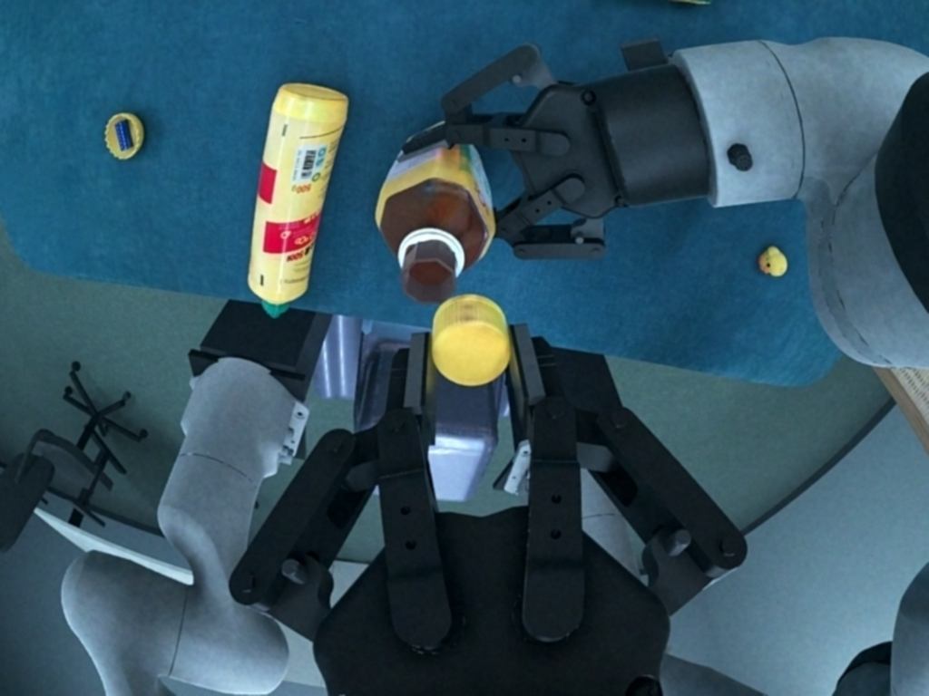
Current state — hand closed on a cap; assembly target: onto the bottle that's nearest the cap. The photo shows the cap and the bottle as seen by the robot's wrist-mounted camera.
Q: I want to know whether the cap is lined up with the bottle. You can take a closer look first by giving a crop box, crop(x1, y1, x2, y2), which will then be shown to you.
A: crop(370, 240, 570, 440)
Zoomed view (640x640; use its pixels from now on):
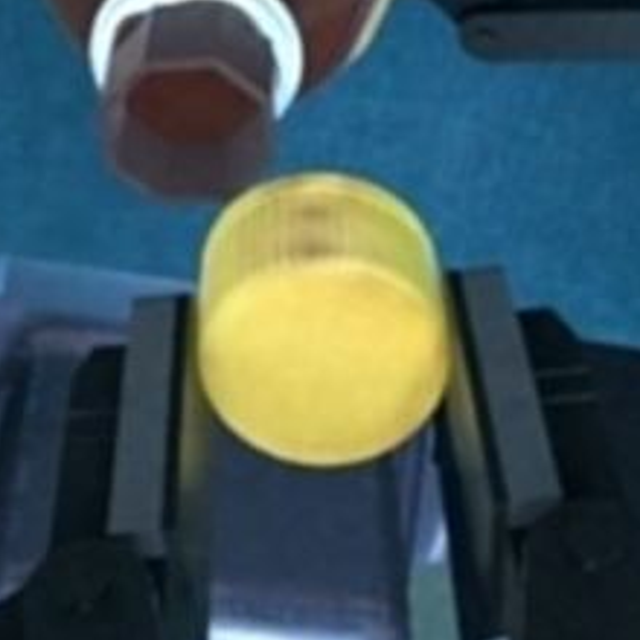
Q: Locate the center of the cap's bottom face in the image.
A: (316, 278)
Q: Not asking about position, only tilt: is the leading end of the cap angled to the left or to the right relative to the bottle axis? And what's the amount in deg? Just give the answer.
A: right, 1°
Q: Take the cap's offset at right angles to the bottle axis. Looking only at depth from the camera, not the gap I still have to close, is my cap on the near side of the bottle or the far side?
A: It's on the far side.
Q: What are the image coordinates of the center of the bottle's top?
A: (188, 134)
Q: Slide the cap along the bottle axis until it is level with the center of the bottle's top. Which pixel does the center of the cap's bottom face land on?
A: (311, 190)
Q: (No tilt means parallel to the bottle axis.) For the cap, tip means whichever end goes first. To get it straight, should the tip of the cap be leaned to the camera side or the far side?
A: Lean it 6° to the camera side.
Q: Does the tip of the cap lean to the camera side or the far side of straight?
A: It leans to the far side, by 6°.
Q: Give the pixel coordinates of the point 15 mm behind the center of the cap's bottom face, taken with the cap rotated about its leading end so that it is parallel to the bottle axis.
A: (320, 361)
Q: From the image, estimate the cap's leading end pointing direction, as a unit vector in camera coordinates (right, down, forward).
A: [-0.02, -0.59, 0.81]
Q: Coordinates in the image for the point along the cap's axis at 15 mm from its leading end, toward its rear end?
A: (319, 349)
